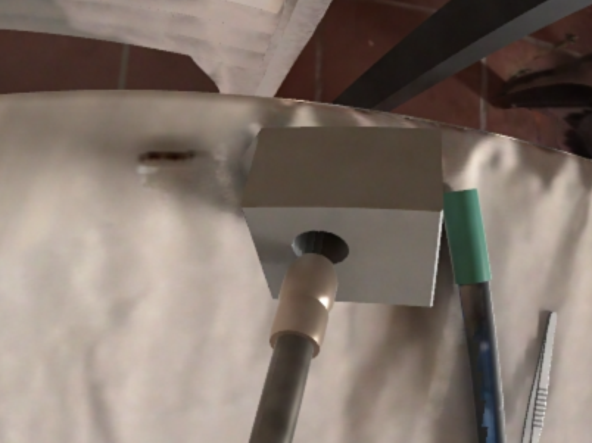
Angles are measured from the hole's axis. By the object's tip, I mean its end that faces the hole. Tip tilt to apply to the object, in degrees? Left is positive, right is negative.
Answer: +4°
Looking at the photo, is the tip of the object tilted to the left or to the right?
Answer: To the right.
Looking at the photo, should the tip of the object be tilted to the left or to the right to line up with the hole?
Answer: To the left.
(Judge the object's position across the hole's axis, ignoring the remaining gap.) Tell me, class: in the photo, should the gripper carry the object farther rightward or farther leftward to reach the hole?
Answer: It should carry it farther rightward.
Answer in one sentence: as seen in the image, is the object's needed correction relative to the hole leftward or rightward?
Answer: Its needed correction is rightward.
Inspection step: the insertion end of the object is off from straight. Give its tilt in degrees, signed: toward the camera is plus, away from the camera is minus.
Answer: -7°
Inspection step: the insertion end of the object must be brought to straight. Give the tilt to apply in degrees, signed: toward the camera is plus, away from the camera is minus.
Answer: 7°
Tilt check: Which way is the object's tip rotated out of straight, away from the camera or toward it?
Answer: The tip is rotated 7° away from the camera.
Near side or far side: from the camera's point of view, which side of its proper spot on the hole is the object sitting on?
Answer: Far side
